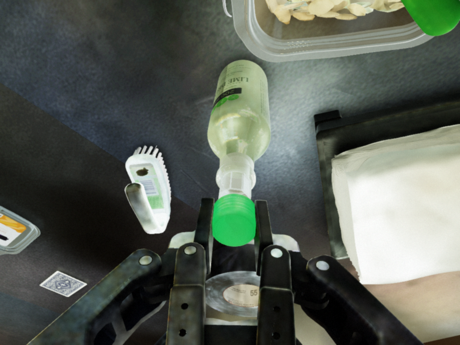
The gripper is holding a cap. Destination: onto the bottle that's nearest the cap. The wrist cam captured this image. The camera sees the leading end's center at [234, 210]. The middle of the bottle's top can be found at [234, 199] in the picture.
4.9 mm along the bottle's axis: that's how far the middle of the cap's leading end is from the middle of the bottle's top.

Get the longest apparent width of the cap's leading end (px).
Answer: 43 px
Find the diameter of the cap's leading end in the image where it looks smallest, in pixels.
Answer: 34 px
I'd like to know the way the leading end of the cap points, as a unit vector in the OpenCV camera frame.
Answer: [0.05, -0.50, 0.86]
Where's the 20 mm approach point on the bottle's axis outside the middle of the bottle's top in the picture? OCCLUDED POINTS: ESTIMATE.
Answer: [232, 226]
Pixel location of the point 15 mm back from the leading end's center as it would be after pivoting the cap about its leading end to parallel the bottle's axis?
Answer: [233, 230]
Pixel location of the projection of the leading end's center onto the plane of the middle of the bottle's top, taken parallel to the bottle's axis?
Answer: [235, 203]
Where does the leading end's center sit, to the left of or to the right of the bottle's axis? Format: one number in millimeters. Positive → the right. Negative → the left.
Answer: 0.7
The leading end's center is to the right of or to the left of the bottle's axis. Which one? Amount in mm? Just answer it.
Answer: Right, 0.7 mm
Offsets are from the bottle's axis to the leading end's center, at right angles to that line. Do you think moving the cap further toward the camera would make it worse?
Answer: No
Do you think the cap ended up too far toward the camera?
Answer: No
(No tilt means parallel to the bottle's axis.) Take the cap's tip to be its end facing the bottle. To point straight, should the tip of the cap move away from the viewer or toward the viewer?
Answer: toward
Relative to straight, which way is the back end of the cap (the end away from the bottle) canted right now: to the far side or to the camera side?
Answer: Camera side
